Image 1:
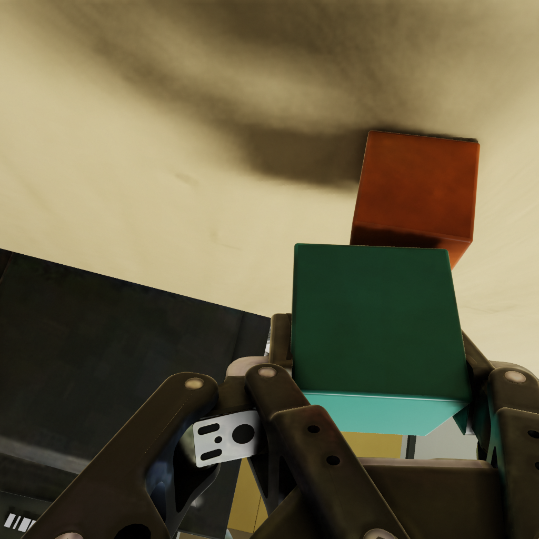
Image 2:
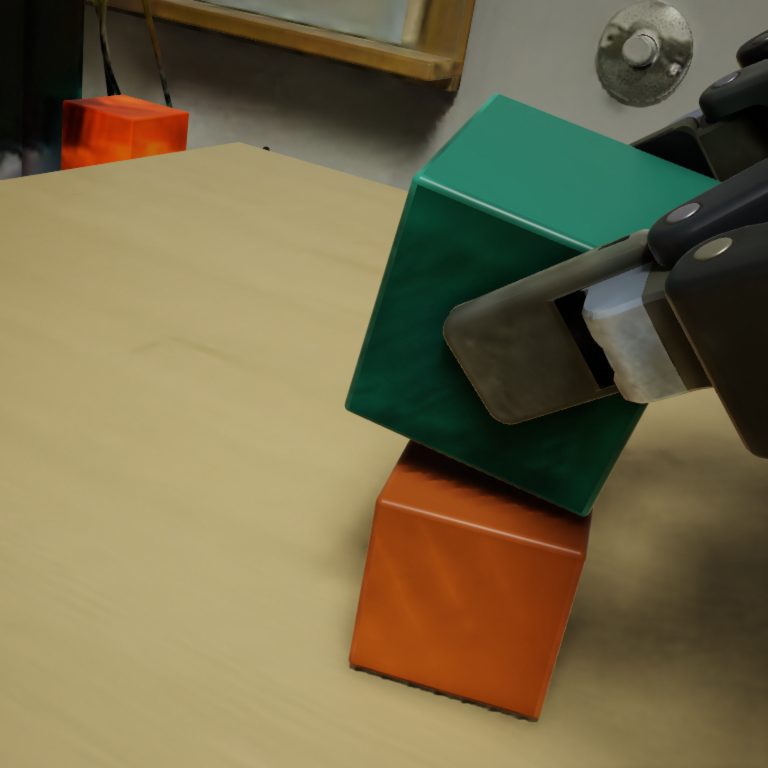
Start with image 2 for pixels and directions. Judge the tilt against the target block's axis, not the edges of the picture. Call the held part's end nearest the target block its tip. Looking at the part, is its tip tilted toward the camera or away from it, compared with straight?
away
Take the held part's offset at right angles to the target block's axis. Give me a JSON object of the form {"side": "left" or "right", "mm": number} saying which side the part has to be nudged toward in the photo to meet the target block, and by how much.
{"side": "right", "mm": 3.7}
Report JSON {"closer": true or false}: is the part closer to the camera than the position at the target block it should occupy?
{"closer": false}
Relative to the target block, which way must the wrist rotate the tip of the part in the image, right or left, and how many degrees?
Right, 9 degrees
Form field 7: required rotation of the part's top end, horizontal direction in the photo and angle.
Left, 9°
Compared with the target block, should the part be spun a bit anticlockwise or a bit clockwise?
anticlockwise
